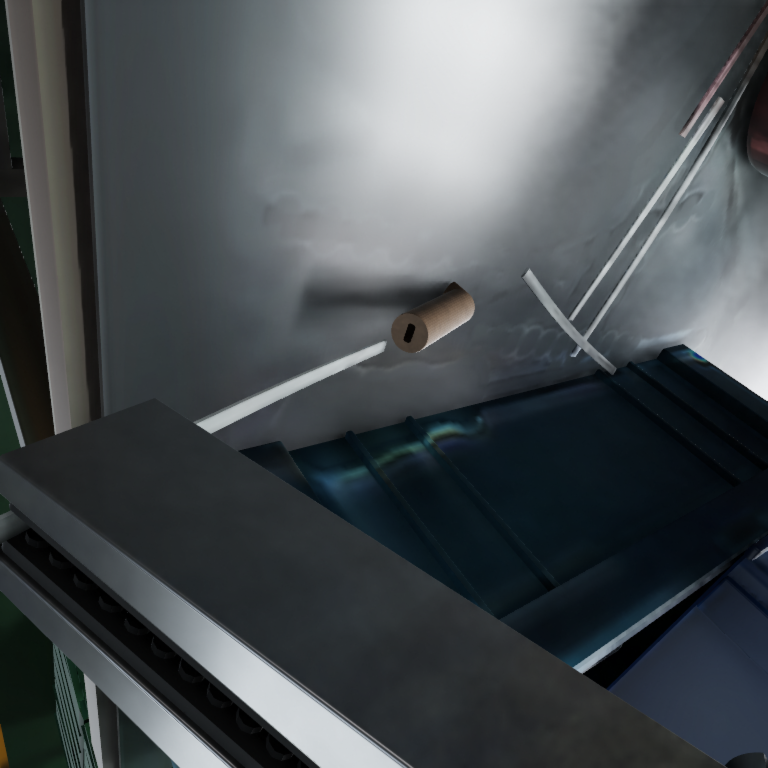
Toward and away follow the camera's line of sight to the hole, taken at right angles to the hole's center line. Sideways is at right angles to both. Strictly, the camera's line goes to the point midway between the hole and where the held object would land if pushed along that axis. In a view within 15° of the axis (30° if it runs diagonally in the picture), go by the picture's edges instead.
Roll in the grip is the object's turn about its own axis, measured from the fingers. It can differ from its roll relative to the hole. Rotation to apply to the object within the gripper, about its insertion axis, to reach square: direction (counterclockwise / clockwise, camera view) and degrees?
clockwise, 7°
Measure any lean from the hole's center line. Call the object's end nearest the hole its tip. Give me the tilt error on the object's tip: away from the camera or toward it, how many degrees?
Away from the camera, 4°
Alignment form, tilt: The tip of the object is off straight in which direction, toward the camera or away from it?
The tip is off straight by 4° away from the camera.
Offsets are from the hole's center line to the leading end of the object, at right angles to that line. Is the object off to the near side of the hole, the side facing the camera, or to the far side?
far
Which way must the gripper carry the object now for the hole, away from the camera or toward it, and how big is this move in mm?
Toward the camera, 7.5 mm.
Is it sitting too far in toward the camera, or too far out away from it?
Too far out away from it
